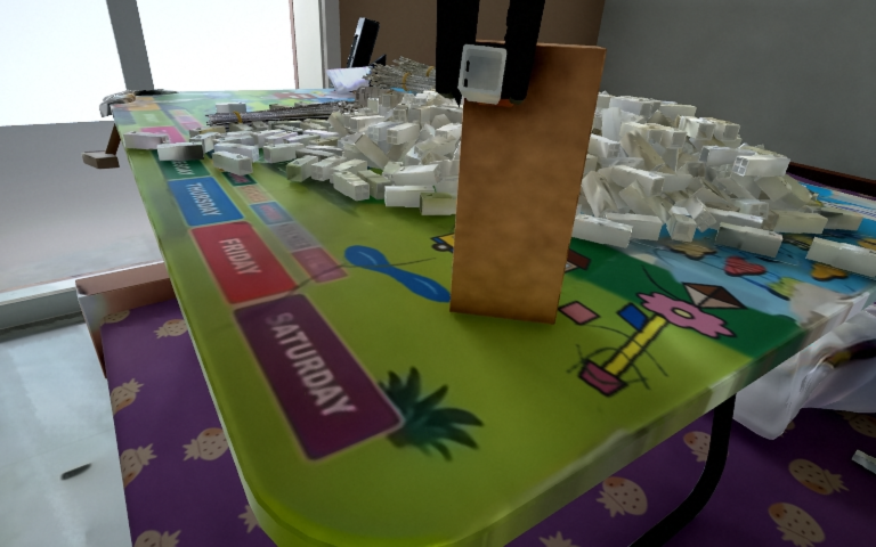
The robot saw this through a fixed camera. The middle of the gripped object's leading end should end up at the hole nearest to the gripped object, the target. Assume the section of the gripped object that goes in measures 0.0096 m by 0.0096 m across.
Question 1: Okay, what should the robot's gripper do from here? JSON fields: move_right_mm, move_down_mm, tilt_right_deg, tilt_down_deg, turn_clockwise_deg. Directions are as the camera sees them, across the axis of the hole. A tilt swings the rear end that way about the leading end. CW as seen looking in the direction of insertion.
{"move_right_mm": 3.2, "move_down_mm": 0.5, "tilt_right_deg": -2, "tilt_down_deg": 13, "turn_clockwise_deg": -3}

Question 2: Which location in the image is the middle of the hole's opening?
(496, 86)

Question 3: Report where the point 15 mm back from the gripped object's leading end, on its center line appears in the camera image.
(483, 77)

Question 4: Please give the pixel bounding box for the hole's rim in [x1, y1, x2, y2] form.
[477, 65, 517, 107]

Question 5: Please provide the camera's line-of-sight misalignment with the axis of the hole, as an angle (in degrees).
6

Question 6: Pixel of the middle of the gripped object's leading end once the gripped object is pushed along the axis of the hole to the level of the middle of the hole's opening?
(485, 84)
